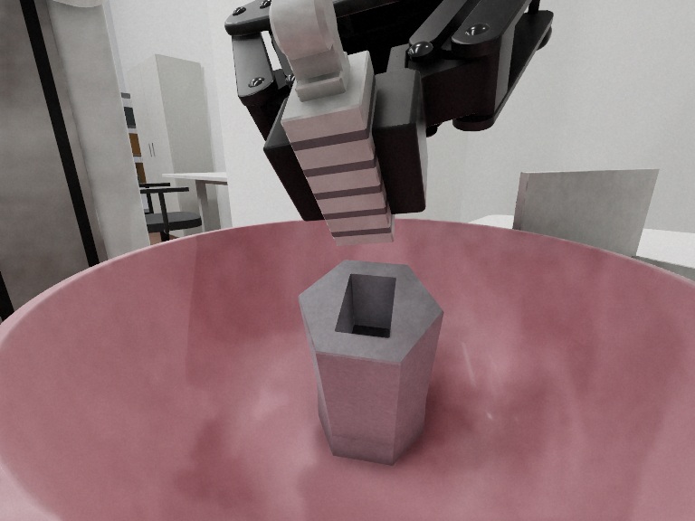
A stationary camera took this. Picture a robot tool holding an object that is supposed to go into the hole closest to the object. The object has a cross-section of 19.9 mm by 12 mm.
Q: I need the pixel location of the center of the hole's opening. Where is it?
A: (367, 302)
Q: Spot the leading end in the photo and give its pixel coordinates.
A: (368, 207)
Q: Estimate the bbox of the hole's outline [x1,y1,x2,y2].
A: [334, 273, 396, 338]
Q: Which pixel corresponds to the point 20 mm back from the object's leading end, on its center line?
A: (341, 129)
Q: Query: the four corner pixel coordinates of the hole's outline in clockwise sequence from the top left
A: (350, 273), (396, 277), (389, 338), (334, 331)
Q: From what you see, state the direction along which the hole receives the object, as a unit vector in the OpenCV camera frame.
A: [0.06, 0.77, 0.64]
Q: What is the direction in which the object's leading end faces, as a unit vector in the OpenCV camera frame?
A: [0.28, 0.51, 0.81]
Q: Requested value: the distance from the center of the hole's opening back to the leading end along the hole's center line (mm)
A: 28 mm
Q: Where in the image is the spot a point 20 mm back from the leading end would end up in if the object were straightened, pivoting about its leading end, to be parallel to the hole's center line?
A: (366, 109)
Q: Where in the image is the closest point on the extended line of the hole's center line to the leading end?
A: (365, 213)
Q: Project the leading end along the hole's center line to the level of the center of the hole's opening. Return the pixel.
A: (369, 295)
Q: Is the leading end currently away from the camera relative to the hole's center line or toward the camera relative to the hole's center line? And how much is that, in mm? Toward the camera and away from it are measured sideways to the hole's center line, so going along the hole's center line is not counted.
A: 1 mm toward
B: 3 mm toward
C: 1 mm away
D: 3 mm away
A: D
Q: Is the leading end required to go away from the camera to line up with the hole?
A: no
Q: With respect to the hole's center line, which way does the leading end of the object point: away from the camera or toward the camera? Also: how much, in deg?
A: away, 18°
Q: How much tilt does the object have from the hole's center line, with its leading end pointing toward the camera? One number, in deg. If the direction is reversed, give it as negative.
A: -18
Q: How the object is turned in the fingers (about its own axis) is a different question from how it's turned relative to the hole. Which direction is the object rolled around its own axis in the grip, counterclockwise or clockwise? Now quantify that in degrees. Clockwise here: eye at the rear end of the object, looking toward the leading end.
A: counterclockwise, 1°
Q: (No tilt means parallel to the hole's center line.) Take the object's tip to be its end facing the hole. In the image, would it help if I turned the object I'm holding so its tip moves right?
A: No
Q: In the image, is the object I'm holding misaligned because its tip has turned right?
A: Yes
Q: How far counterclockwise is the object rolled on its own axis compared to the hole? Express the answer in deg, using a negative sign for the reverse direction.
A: 1
